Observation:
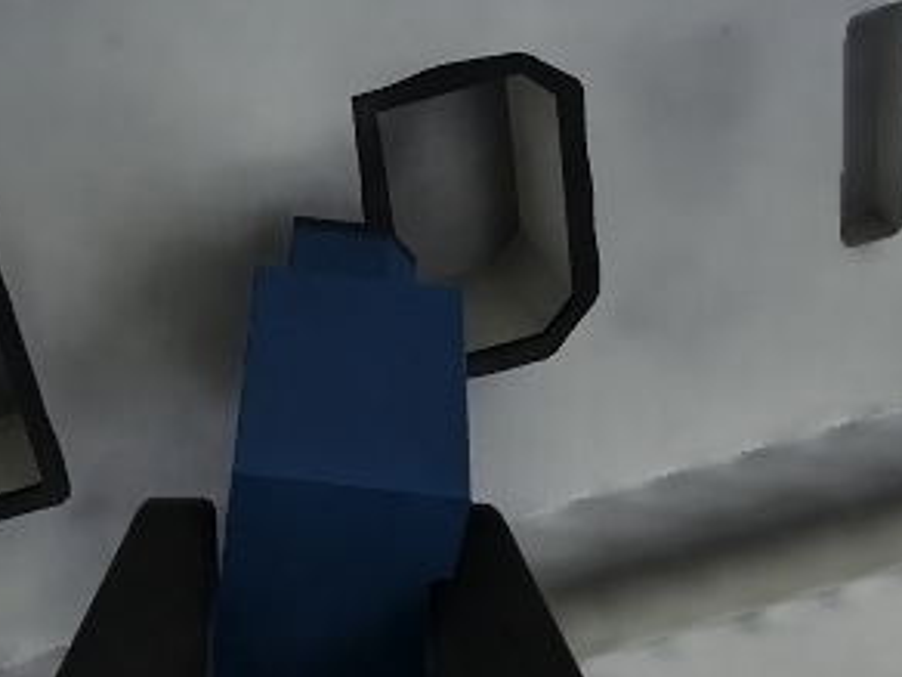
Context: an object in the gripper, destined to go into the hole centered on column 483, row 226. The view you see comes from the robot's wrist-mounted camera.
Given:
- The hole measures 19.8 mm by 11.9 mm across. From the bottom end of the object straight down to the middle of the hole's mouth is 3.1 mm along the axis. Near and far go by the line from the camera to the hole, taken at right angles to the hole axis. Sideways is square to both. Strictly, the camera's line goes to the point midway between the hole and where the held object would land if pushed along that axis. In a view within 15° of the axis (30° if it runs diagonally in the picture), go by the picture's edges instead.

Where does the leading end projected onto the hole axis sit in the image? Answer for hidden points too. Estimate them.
(498, 246)
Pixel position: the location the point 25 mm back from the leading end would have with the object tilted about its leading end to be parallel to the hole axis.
(458, 553)
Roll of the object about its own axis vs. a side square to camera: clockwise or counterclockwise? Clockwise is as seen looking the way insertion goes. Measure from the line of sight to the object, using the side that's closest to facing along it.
clockwise
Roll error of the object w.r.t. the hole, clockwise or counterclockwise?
clockwise
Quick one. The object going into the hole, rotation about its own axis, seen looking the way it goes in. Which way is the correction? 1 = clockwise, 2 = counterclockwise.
2
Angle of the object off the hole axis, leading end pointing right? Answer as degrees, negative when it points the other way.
18
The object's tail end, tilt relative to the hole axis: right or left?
left
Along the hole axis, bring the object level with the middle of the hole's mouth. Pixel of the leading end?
(328, 306)
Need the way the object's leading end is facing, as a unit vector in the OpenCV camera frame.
[0.09, -0.68, 0.72]
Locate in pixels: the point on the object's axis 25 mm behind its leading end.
(327, 606)
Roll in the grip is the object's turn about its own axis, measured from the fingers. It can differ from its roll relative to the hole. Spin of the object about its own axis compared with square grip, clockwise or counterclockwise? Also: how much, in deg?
clockwise, 6°
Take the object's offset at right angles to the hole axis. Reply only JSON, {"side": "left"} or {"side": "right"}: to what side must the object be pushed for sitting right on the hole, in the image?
{"side": "right"}
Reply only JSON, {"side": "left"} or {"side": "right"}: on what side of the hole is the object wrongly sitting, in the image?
{"side": "left"}
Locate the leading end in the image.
(340, 329)
